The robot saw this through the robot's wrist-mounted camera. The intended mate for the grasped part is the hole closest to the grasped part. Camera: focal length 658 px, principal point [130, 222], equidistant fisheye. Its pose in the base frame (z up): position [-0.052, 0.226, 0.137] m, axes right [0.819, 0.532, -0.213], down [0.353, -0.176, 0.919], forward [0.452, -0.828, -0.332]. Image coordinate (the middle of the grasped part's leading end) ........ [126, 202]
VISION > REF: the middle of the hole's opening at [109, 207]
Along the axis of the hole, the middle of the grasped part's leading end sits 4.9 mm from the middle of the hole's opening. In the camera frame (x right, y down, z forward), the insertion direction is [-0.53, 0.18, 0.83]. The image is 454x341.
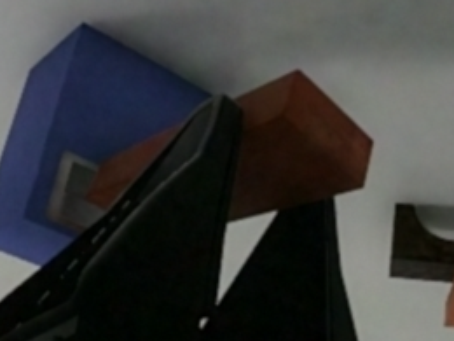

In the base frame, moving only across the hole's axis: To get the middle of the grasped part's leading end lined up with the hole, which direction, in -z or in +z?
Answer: +z
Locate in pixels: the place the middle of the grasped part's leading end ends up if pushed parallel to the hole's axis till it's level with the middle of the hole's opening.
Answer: [118, 205]
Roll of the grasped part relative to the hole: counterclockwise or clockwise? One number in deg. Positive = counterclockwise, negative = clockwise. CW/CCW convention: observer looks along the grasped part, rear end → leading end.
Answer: -10
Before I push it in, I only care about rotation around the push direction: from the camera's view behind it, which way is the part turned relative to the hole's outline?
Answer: Clockwise
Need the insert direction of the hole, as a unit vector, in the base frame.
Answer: [0.00, -1.00, 0.00]
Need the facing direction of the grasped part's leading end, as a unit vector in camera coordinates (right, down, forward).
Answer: [-0.54, 0.17, 0.83]
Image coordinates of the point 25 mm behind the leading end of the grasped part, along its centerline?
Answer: [171, 186]
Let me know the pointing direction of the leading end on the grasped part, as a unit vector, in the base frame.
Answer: [-0.01, -1.00, -0.01]
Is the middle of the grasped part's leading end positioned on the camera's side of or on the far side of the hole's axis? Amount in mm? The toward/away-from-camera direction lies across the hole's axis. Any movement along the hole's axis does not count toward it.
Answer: 3.8 mm to the far side
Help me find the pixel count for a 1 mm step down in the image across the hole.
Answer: 3.0
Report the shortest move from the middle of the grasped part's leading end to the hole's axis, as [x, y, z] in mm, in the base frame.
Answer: [-3.4, 0.0, 1.8]
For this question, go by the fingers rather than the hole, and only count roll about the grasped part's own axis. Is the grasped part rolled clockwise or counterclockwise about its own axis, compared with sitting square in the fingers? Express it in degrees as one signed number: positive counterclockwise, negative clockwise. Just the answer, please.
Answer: 2
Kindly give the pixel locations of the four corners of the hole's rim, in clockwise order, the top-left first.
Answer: [72, 160], [156, 199], [144, 251], [57, 215]
